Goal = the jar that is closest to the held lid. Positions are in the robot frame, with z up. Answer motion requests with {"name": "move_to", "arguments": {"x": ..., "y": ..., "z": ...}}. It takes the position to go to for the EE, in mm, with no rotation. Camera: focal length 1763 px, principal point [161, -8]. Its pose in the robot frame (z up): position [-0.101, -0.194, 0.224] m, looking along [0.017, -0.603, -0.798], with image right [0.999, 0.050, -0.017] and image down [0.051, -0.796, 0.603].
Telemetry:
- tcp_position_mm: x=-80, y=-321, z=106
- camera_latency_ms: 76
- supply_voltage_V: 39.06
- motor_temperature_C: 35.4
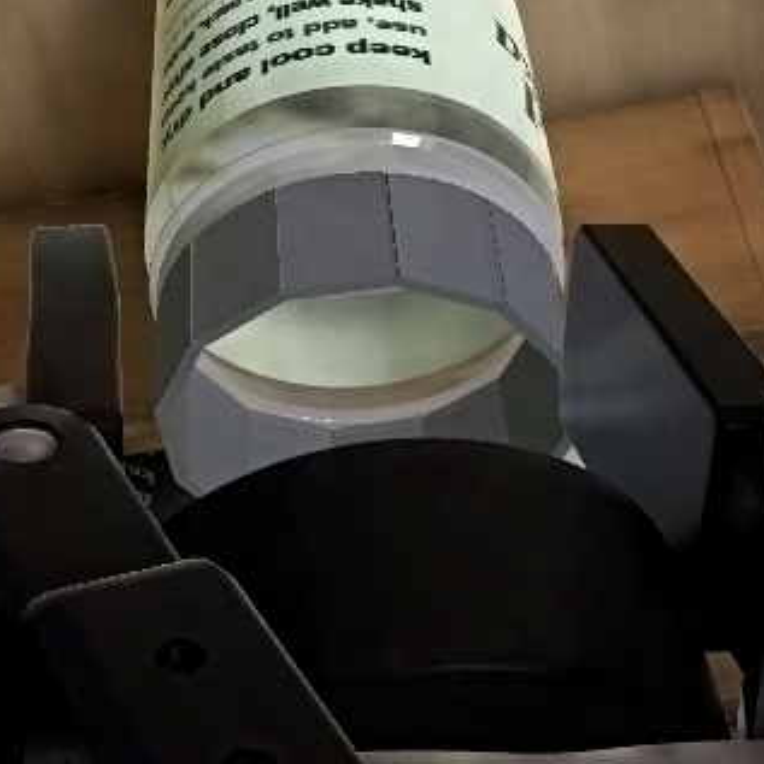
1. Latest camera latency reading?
76 ms
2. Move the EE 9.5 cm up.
{"name": "move_to", "arguments": {"x": -80, "y": -321, "z": 201}}
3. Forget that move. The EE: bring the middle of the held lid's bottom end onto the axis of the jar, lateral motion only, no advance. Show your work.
Now at x=-80, y=-321, z=106
Move by x=3, y=-12, z=0
x: -80 + 3 = -77
y: -321 - 12 = -333
z: 106 + 0 = 106
Final answer: {"name": "move_to", "arguments": {"x": -77, "y": -333, "z": 106}}
